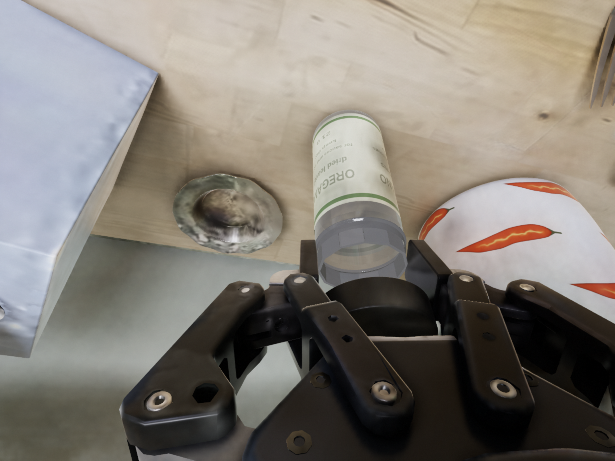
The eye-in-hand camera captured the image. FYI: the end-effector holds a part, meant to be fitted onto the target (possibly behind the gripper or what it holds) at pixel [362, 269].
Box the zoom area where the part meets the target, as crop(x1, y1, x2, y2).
crop(280, 180, 480, 380)
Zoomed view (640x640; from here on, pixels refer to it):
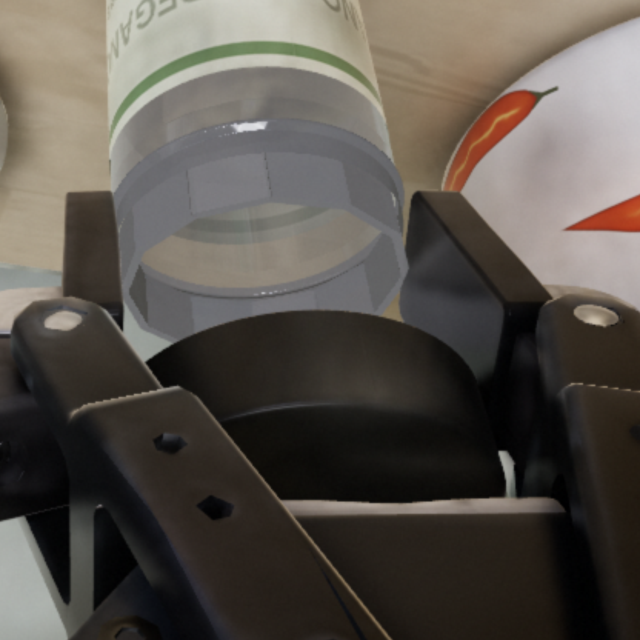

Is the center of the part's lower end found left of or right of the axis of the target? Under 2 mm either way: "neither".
neither

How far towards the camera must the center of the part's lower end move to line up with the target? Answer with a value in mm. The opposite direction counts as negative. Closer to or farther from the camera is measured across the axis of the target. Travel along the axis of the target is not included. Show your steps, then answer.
Leading end at x=289, y=427, target at x=263, y=285
Gap along the axis ≈ 26.7 mm
Pushed straight on, it lands at x=265, y=263
Its miss has a component of 21.1 px towards the camera
Scale that way ≈ 3.6 px/mm
Offset = 21.1 / 3.6 = 5.9 mm
Final answer: -5.9

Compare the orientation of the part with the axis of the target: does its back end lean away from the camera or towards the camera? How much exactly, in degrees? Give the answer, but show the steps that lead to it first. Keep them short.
Leading end at x=289, y=427
10 mm back along its center line: x=301, y=494
If it were straight, that would be at x=299, y=499
The difference has a component of 4.0 px towards the camera
At about 3.06 px/mm, that's 4.0 / 3.06 = 1.3 mm
Its back end leans asin(1.3 / 10) = 7° that way, so its leading end points away from the camera
Final answer: 7° towards

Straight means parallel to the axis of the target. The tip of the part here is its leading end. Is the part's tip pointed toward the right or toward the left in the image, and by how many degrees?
Toward the left, 2°

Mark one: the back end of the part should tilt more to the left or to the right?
left

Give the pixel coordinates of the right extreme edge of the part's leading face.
x=480, y=402

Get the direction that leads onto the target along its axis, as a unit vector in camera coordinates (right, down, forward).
[-0.02, -0.77, 0.63]

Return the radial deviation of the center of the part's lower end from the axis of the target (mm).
5.9
